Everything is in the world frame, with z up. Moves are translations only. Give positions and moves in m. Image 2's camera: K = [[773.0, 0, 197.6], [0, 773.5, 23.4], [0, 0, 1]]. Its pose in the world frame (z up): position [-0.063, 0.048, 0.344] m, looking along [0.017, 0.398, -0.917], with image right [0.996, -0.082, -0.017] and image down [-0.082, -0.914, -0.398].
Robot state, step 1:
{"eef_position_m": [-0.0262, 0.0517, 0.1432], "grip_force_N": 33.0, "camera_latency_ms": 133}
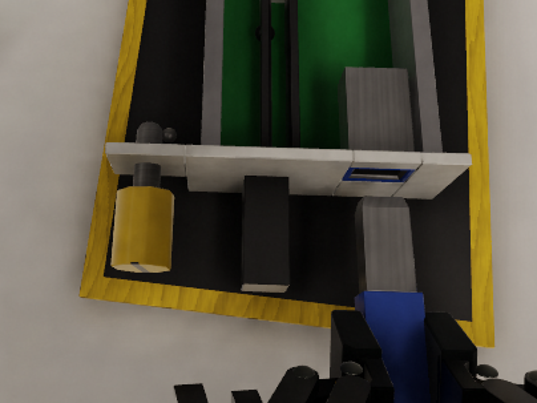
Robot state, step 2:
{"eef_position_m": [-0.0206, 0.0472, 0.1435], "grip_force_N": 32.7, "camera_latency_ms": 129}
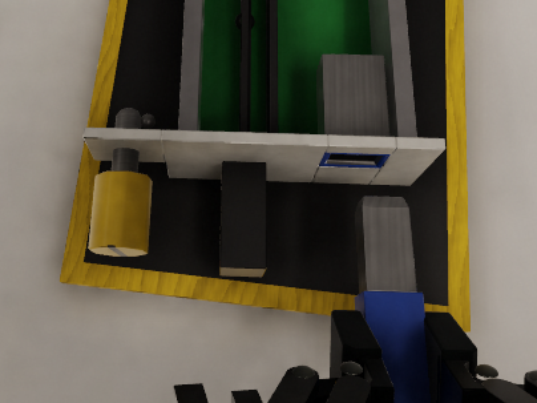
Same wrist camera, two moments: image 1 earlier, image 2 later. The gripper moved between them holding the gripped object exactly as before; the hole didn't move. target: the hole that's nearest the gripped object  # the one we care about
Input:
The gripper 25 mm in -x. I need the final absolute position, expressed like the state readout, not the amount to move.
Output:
[-0.0456, 0.0472, 0.1435]

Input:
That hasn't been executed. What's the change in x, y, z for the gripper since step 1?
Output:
[0.0056, -0.0045, 0.0003]

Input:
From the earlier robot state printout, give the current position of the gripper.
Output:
[-0.0206, 0.0472, 0.1435]
